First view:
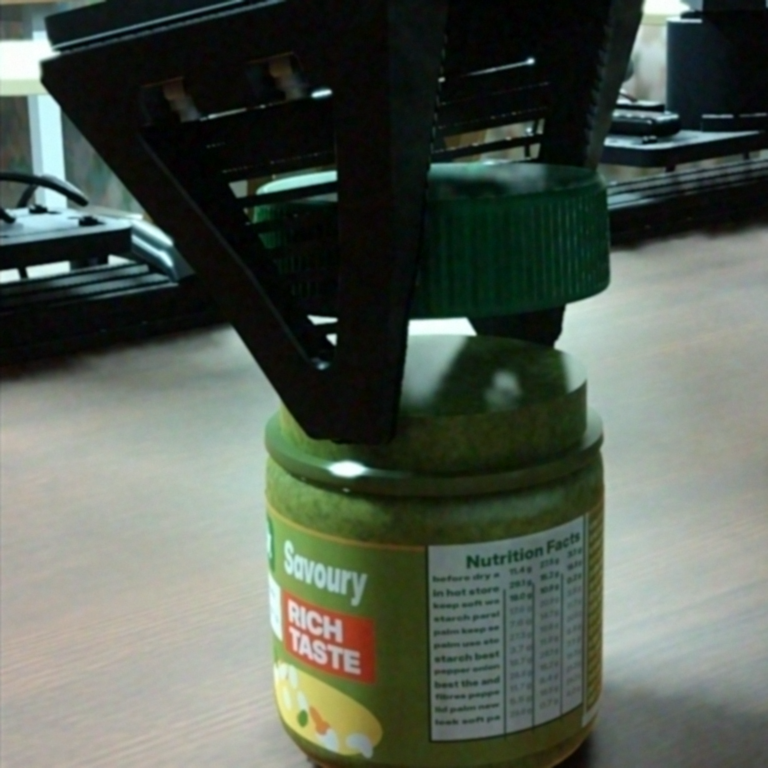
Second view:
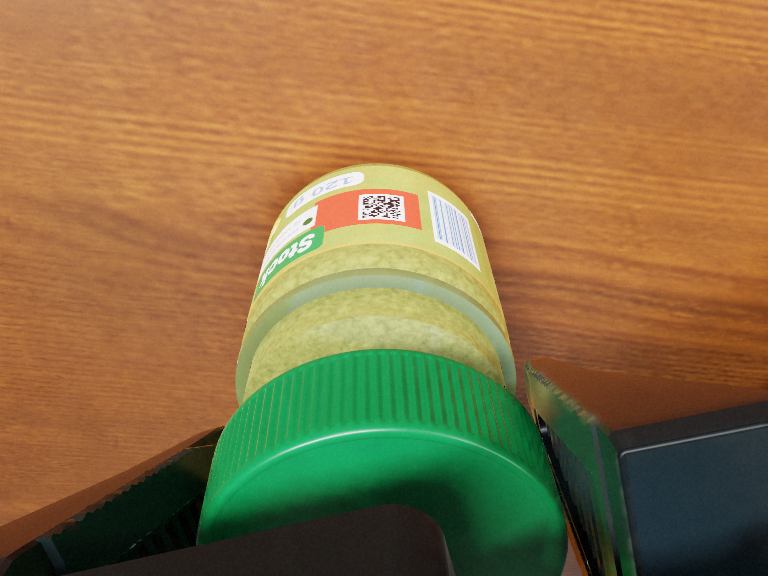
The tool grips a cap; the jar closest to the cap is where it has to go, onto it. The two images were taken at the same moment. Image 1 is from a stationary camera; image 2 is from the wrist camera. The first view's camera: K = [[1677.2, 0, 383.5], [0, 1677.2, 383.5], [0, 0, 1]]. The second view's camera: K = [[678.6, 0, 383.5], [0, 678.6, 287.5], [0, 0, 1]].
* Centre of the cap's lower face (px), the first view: (434, 288)
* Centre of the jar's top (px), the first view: (432, 370)
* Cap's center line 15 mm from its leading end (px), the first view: (430, 208)
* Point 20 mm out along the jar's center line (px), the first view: (431, 267)
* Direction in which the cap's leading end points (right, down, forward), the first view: [0.05, 0.97, 0.22]
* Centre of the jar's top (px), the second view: (376, 426)
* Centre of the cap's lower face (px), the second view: (380, 482)
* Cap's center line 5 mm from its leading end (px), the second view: (381, 502)
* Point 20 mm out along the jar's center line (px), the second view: (377, 499)
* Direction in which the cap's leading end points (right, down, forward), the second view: [-0.03, -0.50, 0.86]
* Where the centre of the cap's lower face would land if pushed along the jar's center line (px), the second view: (379, 426)
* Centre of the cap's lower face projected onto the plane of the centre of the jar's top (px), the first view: (435, 369)
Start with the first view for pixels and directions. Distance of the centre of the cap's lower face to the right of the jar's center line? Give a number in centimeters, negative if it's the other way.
0.0
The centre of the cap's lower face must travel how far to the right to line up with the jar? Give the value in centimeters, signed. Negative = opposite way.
0.0
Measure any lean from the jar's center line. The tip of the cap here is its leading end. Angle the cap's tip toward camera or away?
away
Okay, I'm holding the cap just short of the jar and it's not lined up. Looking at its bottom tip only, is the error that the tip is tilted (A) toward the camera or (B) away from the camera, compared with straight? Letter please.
A
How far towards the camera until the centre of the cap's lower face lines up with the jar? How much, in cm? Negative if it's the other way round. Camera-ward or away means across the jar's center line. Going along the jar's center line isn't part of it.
0.0
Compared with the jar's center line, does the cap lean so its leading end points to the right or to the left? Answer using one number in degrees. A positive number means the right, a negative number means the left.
+1
